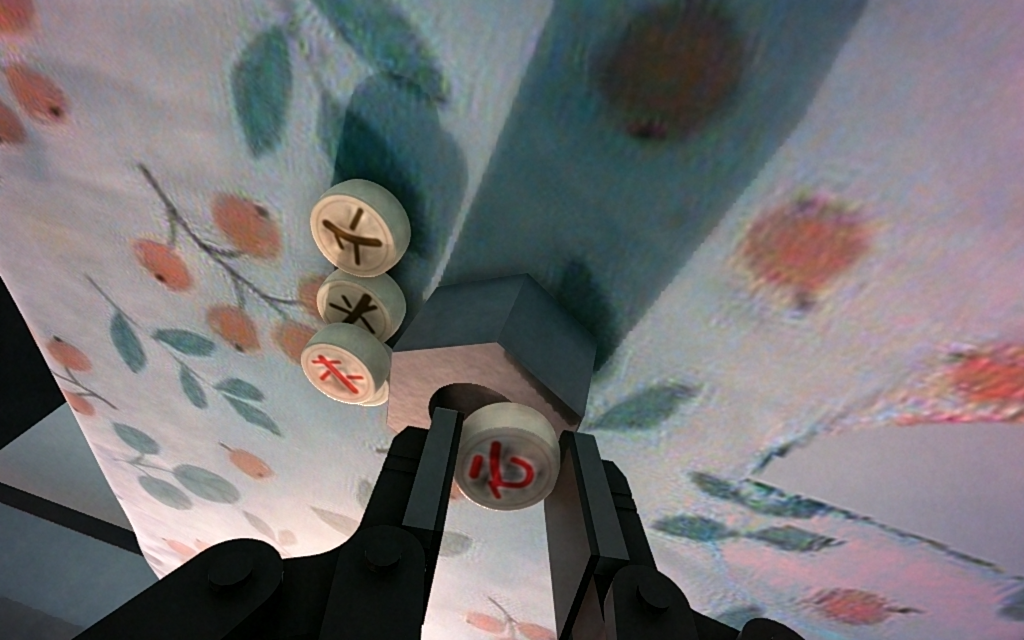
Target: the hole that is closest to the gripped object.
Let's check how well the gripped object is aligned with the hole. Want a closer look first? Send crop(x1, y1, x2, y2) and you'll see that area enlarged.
crop(290, 280, 620, 610)
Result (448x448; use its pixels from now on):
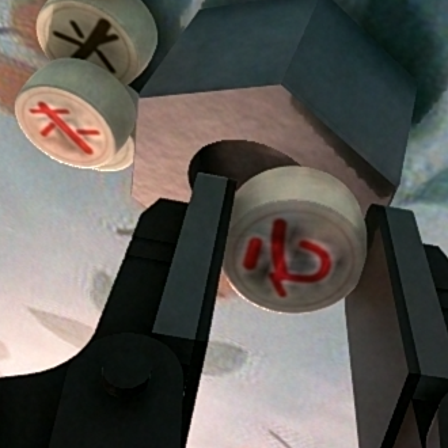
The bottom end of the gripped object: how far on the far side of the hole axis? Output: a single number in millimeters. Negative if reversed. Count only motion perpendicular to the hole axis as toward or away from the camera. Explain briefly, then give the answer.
Leading end at (294, 221), hole at (253, 191)
Gap along the axis ≈ 5.0 mm
Pushed straight in, it lands at (301, 201)
Its miss has a component of 8.5 px towards the camera
Scale that way ≈ 3.49 px/mm
Offset = 8.5 / 3.49 = 2.4 mm
Answer: -2.4
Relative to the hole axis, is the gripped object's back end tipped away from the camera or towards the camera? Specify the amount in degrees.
16 degrees towards
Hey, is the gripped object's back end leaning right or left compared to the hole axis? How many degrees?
10 degrees right
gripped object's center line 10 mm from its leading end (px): (293, 260)
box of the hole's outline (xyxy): [187, 139, 320, 238]
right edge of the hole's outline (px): (318, 216)
